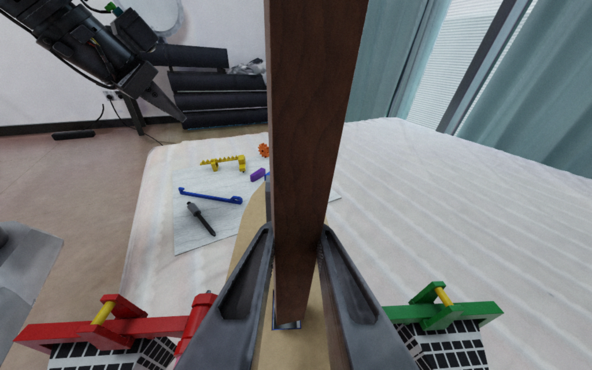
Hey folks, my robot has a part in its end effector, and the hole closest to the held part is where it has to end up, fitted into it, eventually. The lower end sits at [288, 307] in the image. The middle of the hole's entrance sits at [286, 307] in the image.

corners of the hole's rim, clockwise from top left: [273, 289], [298, 288], [301, 328], [271, 330]
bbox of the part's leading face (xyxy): [273, 291, 303, 326]
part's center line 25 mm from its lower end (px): [289, 293]
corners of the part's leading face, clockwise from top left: [273, 296], [297, 291], [303, 320], [277, 326]
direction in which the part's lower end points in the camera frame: [-0.05, 0.82, 0.58]
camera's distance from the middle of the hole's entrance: 19.2 cm
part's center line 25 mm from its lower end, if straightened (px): [289, 293]
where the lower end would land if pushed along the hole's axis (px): [287, 311]

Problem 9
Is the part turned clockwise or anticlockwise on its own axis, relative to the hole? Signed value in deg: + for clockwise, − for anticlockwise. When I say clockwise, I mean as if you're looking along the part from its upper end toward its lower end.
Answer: -8.5

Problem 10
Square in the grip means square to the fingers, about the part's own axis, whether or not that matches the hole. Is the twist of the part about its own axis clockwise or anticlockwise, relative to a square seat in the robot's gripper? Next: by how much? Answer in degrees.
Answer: 12.0° anticlockwise

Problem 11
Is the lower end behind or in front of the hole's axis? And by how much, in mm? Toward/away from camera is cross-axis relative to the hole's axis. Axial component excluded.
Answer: 3.4 mm in front

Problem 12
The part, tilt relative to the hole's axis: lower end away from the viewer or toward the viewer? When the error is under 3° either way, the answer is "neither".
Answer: neither
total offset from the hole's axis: 3.7 mm
